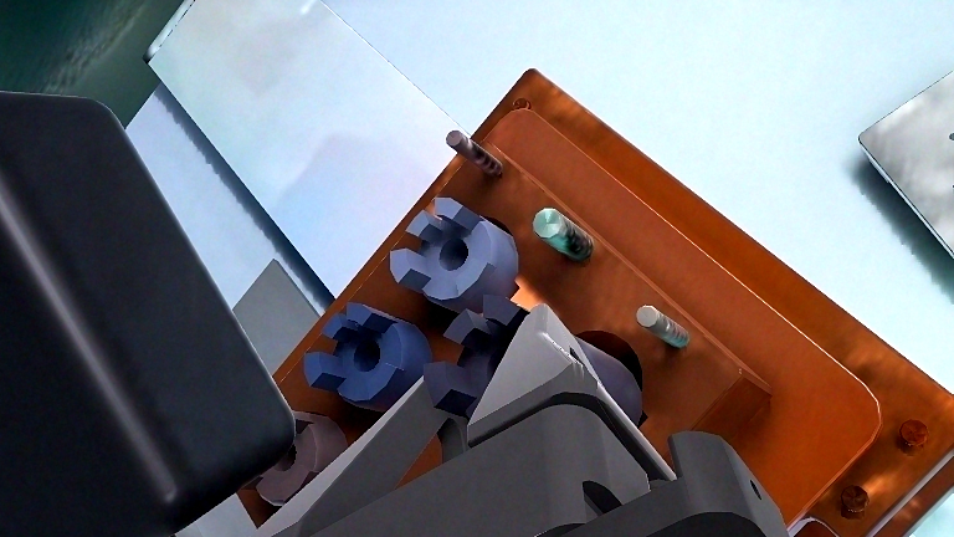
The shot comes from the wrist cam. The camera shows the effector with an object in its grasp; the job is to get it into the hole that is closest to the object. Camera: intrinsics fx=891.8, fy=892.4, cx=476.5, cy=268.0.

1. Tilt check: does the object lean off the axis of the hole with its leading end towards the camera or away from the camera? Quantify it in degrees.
Towards, 1 degree

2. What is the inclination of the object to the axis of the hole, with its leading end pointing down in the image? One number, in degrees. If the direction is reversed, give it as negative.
1

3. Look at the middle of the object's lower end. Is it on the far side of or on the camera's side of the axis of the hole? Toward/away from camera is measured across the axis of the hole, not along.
Camera's side

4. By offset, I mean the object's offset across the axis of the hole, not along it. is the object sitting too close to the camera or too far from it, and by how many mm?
too close to the camera, 1.7 mm
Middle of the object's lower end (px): (593, 408)
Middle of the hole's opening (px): (598, 386)
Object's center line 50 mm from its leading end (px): (506, 371)
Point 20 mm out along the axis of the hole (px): (568, 374)
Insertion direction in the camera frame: [0.50, 0.26, 0.83]
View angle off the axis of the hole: 24 degrees
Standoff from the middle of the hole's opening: 1.7 mm
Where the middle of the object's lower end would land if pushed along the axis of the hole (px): (595, 408)
